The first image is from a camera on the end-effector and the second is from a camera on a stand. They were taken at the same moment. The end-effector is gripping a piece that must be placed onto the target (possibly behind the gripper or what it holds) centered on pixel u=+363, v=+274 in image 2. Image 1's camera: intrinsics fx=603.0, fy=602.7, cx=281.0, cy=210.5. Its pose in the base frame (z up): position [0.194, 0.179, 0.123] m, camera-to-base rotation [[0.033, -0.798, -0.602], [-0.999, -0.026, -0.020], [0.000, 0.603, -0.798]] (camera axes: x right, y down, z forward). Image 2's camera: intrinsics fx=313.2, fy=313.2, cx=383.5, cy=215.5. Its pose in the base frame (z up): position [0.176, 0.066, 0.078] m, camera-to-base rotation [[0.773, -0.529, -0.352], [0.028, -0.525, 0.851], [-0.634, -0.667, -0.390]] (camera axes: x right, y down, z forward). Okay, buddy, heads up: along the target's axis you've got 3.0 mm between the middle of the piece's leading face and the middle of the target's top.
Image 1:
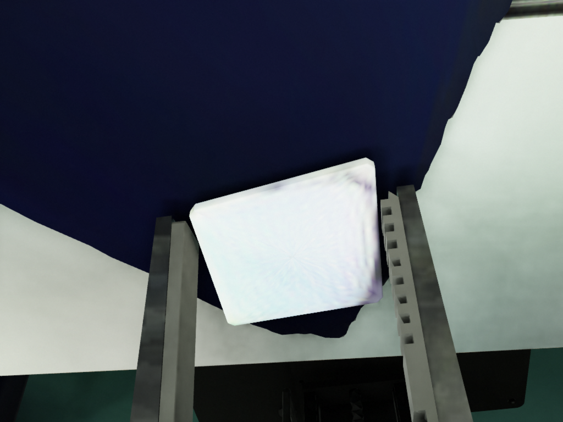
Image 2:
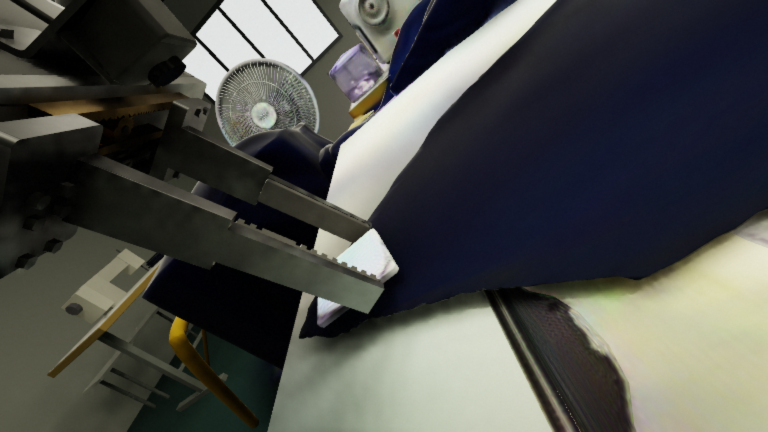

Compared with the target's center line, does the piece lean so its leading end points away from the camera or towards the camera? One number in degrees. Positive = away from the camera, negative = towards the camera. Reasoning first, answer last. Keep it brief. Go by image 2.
If it were straight, the piece would be seen about 63° from end-on
It's seen about 63° from end-on
Its back end leans 63 - 63 = 0°
Final answer: 0
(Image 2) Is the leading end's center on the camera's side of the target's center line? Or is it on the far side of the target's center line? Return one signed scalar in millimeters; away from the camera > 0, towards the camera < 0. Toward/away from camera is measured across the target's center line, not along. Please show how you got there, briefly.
Image 2: leading end at [355, 273], target at [363, 274]
Image 1: leading end at [293, 245], target at [289, 230]
Let g be the gap along the axis, d the offset away from image 2's camera, and s the offset downward in image 2
s ≈ 2.3 mm
In image 2 it looks 2.8 mm out along the axis: 0.89 g + 0.46 d = 2.8
In image 1 it looks 0.9 mm across the axis (right is positive): -0.86 d + 0.52 s = 0.9
Solving: g = 3.0 mm, d = 0.3 mm
Final answer: 0.3
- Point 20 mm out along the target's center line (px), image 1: [290, 289]
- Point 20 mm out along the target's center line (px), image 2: [332, 246]
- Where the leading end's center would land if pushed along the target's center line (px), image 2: [359, 277]
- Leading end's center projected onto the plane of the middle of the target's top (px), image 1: [293, 237]
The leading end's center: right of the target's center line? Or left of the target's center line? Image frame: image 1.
Right
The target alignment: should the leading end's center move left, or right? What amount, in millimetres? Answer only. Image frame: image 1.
Left, 0.9 mm
